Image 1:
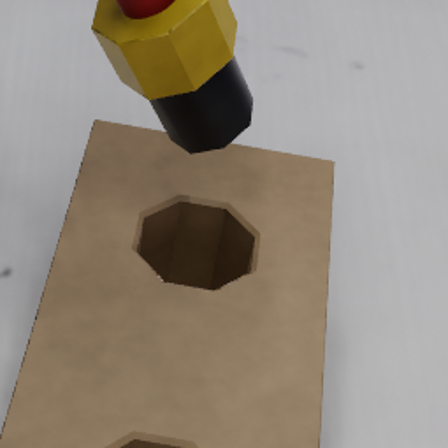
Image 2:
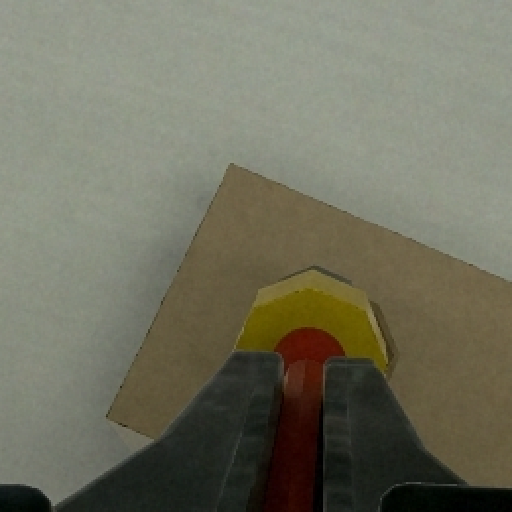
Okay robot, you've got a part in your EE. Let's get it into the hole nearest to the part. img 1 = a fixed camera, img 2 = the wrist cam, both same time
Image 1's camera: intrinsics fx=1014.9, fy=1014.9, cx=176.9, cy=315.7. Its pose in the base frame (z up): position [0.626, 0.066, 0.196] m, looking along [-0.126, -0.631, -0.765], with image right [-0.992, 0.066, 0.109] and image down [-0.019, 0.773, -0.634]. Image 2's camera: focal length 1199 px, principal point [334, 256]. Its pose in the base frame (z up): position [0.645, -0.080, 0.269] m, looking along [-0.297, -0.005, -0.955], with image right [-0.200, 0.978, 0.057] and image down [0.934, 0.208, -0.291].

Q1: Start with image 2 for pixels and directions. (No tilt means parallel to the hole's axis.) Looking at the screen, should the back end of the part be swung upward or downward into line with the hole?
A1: upward
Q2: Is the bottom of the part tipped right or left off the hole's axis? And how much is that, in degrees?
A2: 4 degrees right
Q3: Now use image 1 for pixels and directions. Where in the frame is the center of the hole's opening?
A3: [197, 241]
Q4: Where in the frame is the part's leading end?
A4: [212, 120]
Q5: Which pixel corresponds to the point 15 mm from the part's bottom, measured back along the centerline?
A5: [183, 62]
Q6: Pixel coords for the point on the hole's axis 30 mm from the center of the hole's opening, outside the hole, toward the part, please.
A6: [217, 129]
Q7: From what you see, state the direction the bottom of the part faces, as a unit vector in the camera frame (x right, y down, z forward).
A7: [0.37, 0.54, 0.75]
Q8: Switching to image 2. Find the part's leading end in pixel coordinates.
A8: [314, 315]
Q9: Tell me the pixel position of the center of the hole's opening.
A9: [326, 353]
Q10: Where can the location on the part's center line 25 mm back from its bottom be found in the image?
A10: [309, 354]
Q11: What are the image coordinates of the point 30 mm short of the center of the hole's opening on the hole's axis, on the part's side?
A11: [336, 315]
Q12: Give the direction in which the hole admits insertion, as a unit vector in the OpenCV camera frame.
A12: [-0.06, 0.29, 0.95]
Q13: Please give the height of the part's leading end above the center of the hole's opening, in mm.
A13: 29.1
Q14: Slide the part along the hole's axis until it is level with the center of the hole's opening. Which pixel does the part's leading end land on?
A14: [308, 352]
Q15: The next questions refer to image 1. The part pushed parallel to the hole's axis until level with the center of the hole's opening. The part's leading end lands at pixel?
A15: [193, 228]
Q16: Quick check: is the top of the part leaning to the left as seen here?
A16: Yes.
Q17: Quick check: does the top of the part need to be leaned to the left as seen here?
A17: No.
